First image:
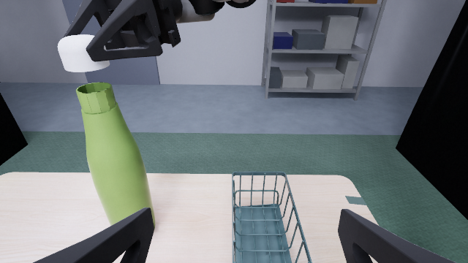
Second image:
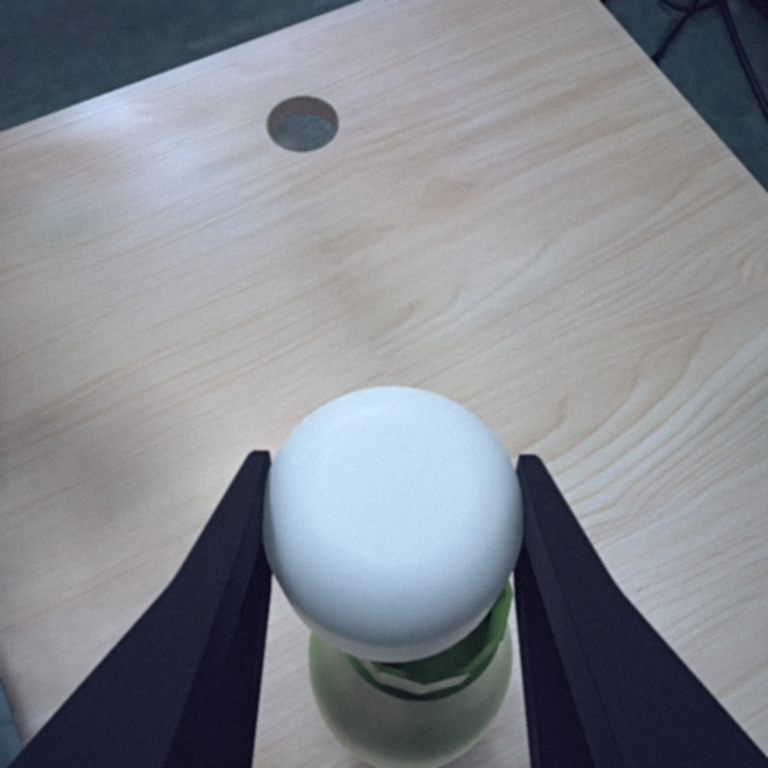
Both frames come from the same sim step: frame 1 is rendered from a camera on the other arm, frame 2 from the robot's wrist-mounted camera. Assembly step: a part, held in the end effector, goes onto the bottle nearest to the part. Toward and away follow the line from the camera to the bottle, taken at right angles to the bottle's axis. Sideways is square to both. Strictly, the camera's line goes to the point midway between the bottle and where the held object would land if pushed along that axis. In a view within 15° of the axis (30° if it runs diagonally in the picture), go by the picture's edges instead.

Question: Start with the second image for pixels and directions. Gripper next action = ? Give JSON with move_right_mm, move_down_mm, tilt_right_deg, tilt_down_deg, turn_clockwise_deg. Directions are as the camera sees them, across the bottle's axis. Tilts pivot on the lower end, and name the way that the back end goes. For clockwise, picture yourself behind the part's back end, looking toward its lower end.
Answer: {"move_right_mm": 7.7, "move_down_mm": 4.2, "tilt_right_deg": 0, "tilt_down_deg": 0, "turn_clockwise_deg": 0}
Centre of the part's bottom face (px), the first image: (88, 66)
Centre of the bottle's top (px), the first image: (94, 87)
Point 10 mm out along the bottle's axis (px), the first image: (91, 79)
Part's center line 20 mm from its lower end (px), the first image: (82, 47)
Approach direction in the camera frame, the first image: [-0.01, 0.86, 0.51]
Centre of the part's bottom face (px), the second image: (391, 540)
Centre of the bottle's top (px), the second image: (424, 591)
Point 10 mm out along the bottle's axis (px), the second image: (427, 581)
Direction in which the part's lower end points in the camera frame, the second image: [-0.01, 0.42, 0.91]
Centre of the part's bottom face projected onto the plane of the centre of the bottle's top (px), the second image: (388, 571)
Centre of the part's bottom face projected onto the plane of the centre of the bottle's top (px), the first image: (95, 89)
